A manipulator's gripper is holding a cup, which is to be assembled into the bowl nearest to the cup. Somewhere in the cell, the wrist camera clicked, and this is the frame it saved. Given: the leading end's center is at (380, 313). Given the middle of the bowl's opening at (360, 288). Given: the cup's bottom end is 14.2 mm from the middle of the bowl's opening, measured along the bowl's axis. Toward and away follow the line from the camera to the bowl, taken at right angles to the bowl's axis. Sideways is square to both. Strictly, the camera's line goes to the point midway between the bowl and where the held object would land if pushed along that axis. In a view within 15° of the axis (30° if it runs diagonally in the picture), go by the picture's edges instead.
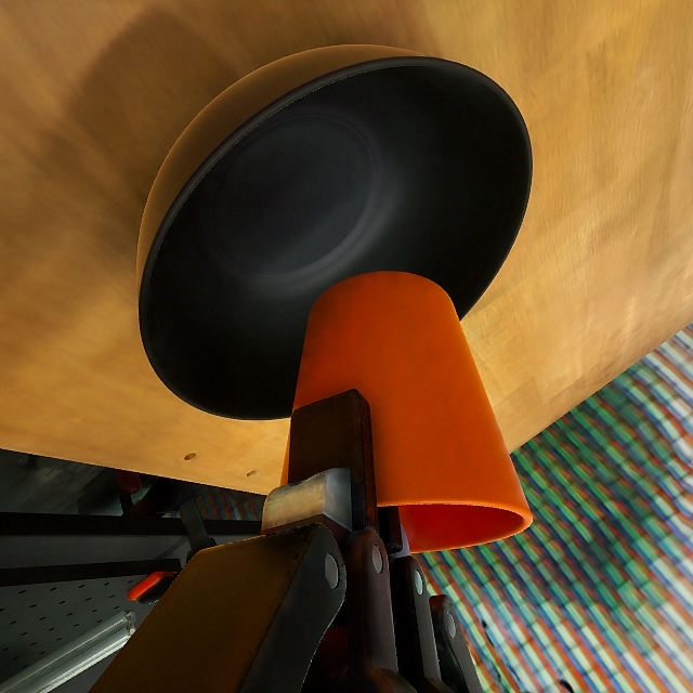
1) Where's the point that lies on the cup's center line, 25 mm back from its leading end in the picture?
(385, 368)
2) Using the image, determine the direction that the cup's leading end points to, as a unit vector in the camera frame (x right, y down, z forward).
[-0.04, -0.85, 0.53]
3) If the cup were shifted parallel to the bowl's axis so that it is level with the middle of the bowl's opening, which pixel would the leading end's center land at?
(362, 290)
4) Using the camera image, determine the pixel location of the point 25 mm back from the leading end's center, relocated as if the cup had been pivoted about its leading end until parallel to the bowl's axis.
(414, 358)
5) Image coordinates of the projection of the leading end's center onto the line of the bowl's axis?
(378, 310)
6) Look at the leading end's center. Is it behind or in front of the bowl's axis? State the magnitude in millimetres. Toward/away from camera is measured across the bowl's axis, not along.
behind, 2.1 mm
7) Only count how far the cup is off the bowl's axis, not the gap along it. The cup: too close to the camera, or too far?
Too far
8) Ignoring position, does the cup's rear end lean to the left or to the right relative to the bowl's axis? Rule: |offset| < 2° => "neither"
left
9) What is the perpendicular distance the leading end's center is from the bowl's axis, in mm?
2.1 mm
